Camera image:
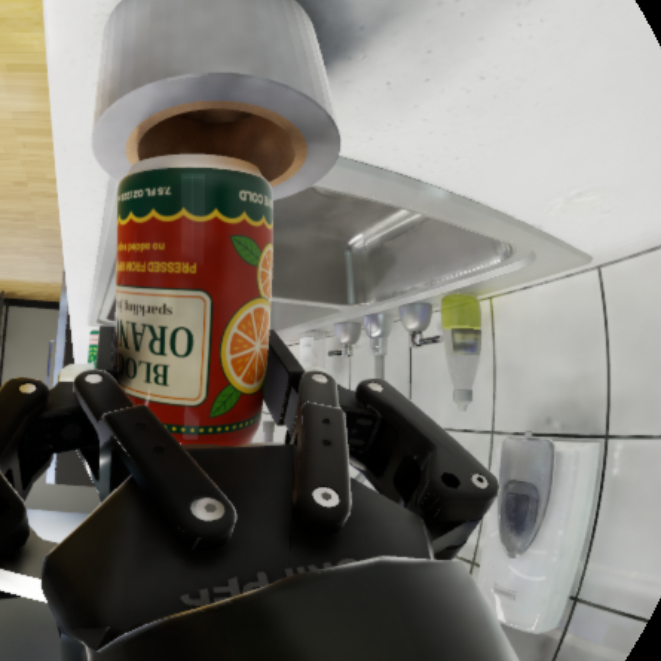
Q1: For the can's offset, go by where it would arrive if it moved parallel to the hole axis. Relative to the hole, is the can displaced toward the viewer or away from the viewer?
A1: Toward the viewer
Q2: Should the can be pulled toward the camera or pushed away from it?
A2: pushed
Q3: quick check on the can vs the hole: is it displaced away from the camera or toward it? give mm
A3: toward the camera, 6.7 mm
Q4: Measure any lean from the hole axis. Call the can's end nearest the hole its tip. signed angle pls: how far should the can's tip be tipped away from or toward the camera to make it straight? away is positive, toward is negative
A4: +16°
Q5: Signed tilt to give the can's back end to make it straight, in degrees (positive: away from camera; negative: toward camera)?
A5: -16°
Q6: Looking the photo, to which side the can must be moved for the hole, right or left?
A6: Right
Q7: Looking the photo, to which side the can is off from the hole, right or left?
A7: Left
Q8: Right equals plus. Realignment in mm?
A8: 8.5 mm
